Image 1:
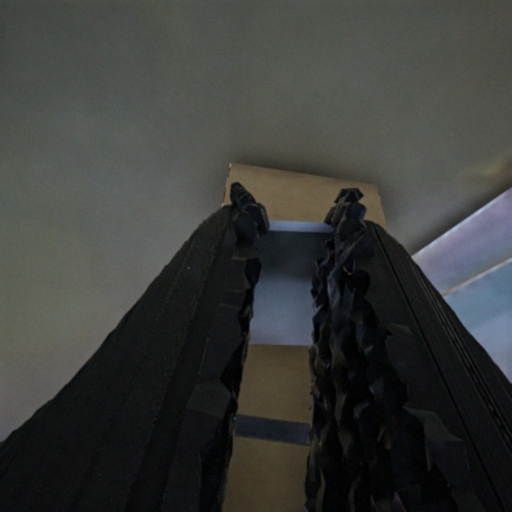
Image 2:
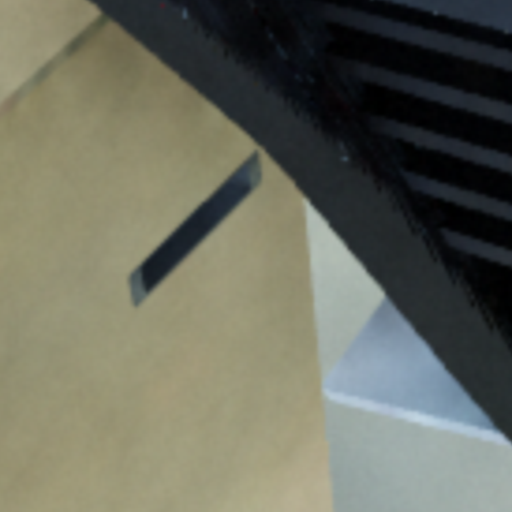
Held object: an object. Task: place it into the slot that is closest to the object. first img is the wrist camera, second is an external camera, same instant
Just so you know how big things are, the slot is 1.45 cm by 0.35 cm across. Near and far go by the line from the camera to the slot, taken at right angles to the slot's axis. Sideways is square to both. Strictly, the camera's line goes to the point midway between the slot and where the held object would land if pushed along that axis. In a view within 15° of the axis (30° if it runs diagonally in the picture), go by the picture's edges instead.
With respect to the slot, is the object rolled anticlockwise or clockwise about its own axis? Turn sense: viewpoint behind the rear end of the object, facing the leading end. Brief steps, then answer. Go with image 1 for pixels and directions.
Across its leading end, its midline runs from (232, 339) to (311, 341)
Matched to the slot, that would run from (232, 336) to (312, 345)
So it's rolled about 5° anticlockwise
Answer: anticlockwise
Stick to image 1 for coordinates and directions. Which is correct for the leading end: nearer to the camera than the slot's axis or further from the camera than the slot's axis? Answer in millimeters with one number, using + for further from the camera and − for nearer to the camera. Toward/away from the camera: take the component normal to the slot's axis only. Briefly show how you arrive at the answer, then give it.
Image 1: leading end at (272, 340), slot at (267, 429)
Image 2: leading end at (360, 338), slot at (196, 227)
Let g be the gap along the axis, d the offset away from image 1's camera, and s the offset to the right in image 1
s ≈ -2.7 mm
In image 1 it looks 12.9 mm out along the axis: 0.57 g + 0.82 d + 0.02 s = 12.9
In image 2 it looks 16.0 mm out along the axis: 0.88 g + 0.35 d - 0.31 s = 16.0
Solving: g = 15.1 mm, d = 5.3 mm
Answer: 5.3
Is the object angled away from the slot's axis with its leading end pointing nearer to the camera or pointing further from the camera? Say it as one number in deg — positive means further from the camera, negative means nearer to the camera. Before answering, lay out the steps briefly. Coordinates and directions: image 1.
If it were straight, the object would be seen about 44° from end-on
It's seen about 24° from end-on
Its rear end leans 44 - 24 = 20° nearer to the camera, so its leading end points further from the camera
Answer: 20
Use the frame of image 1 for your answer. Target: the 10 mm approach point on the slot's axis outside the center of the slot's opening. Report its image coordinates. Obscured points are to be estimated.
(277, 391)
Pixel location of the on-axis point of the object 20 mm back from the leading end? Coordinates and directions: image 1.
(286, 277)
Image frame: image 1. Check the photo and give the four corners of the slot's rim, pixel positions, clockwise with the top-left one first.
(225, 414), (310, 425), (311, 444), (223, 432)
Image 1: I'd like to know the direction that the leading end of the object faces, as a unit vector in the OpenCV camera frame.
[-0.06, 0.53, 0.85]
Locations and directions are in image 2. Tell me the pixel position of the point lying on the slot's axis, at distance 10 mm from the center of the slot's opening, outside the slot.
(293, 280)
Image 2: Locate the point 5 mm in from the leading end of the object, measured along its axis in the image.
(409, 350)
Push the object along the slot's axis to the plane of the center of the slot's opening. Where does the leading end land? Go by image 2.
(215, 258)
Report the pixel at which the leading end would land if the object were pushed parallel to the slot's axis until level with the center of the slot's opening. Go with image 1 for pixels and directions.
(258, 399)
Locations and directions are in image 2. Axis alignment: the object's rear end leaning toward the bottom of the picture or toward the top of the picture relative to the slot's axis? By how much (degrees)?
13° up
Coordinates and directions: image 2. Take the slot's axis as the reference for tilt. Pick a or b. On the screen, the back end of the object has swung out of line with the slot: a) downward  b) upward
b
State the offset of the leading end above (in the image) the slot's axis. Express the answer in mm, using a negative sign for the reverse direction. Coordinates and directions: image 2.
-1.5
